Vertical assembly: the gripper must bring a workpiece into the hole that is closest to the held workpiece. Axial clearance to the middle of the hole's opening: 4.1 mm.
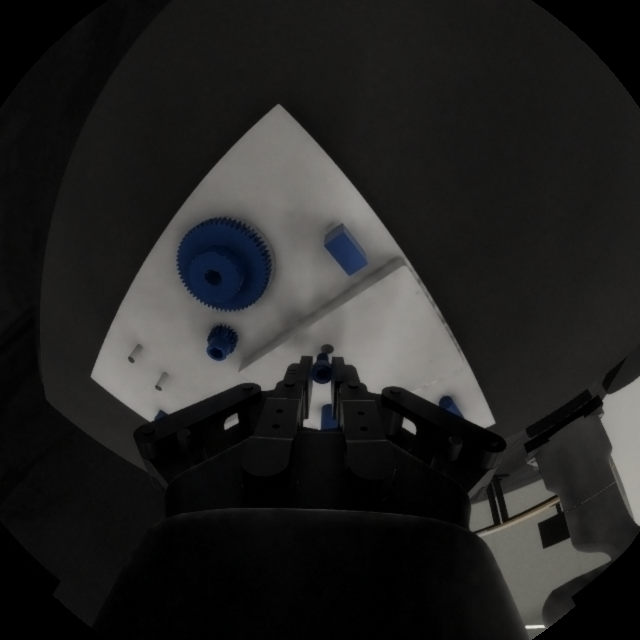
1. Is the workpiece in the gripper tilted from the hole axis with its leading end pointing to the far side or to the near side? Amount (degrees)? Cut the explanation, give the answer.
Far side, 24°
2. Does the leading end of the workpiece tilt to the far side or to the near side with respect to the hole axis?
Far side
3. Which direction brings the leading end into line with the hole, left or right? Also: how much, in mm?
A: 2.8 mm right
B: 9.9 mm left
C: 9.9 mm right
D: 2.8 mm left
A
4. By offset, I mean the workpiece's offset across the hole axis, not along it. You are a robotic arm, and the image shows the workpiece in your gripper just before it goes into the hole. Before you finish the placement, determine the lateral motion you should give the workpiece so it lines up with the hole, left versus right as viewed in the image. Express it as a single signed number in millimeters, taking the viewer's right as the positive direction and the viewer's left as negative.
+2.8 mm
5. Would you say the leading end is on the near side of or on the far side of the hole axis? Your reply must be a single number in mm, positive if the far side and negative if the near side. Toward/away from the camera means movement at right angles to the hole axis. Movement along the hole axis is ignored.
4.8
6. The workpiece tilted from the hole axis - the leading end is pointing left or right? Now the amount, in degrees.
0°
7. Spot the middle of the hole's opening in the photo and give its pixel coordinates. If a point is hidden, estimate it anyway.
(327, 349)
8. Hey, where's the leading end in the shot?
(322, 358)
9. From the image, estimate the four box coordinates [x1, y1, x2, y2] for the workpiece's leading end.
[316, 352, 328, 363]
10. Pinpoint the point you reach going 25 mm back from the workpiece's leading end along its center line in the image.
(321, 372)
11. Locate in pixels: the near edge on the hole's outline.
(327, 344)
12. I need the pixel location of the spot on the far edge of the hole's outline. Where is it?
(326, 353)
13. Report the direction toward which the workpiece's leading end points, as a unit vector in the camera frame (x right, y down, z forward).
[0.03, -0.21, 0.98]
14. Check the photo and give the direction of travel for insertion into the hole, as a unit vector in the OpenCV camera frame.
[0.05, -0.59, 0.80]
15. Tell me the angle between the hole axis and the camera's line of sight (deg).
43°
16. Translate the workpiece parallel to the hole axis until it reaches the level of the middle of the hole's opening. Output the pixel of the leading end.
(322, 354)
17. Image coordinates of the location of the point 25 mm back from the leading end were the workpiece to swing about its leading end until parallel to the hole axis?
(321, 386)
